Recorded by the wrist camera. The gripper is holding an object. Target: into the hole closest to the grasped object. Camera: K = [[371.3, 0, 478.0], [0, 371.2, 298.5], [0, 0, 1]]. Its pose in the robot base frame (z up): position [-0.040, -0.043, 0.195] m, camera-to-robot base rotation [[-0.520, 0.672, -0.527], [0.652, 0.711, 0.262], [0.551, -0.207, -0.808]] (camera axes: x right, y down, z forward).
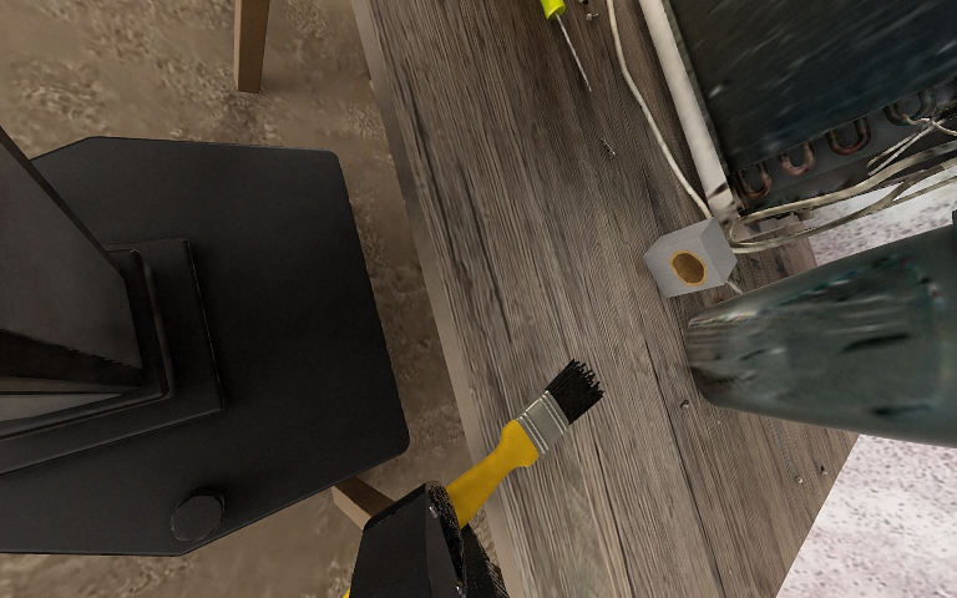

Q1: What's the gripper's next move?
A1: Swing the object's rear end 7° to the right and 7° toward the viewer, pivoting on its leading end. Move the object 11.0 mm to the right and 9.6 mm away from the viewer. Then push it straight in.
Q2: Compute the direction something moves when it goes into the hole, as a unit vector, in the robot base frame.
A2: [-0.98, 0.21, 0.00]
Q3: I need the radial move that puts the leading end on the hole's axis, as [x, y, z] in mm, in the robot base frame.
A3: [3.1, 14.2, -1.2]
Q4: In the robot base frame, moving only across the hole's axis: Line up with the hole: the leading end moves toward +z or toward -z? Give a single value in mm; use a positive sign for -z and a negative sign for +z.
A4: 1.2
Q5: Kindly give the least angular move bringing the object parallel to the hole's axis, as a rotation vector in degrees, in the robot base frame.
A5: [-2, -9, 2]
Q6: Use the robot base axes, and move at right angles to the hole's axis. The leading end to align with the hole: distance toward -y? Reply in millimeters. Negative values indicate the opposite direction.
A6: -14.2
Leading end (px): [588, 376]
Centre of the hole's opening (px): [688, 267]
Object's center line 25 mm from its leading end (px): [562, 401]
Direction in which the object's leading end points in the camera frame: [0.74, -0.51, 0.44]
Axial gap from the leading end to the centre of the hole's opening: 176.0 mm
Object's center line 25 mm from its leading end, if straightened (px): [568, 403]
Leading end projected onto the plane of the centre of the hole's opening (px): [683, 253]
